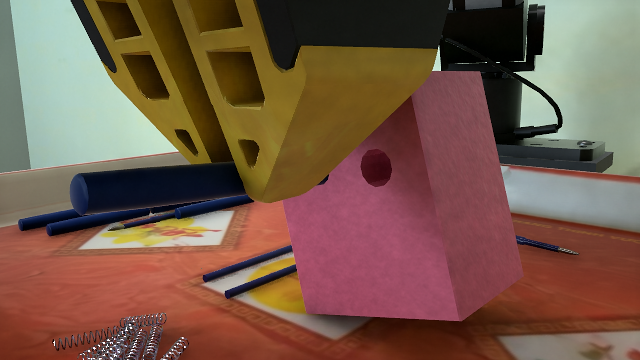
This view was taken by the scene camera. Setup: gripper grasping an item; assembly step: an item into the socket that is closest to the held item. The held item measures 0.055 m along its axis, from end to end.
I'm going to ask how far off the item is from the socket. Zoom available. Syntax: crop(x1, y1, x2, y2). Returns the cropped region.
crop(240, 50, 410, 220)
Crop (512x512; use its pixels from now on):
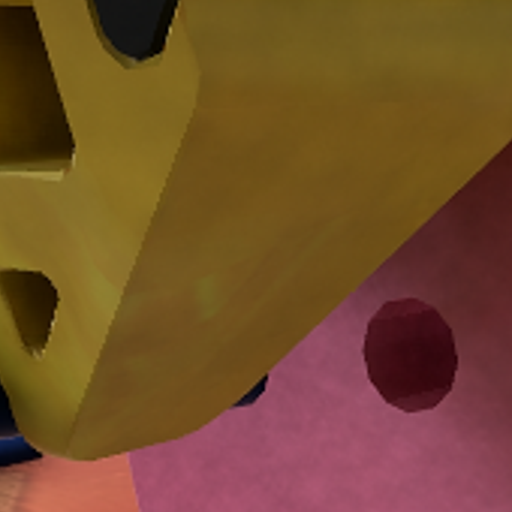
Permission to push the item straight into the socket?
Not yet. Tilt the item's tail end 4 degrees toward the bottom of the picture, pivoting on its leading end. Move the item 2.2 mm toward the bottom of the picture and 2.6 mm to the far side. Then slide it straight in.
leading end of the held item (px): (240, 362)
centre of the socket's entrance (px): (409, 355)
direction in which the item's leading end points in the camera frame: [0.68, -0.08, 0.73]
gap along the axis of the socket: 24.2 mm
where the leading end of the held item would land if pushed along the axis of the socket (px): (426, 326)
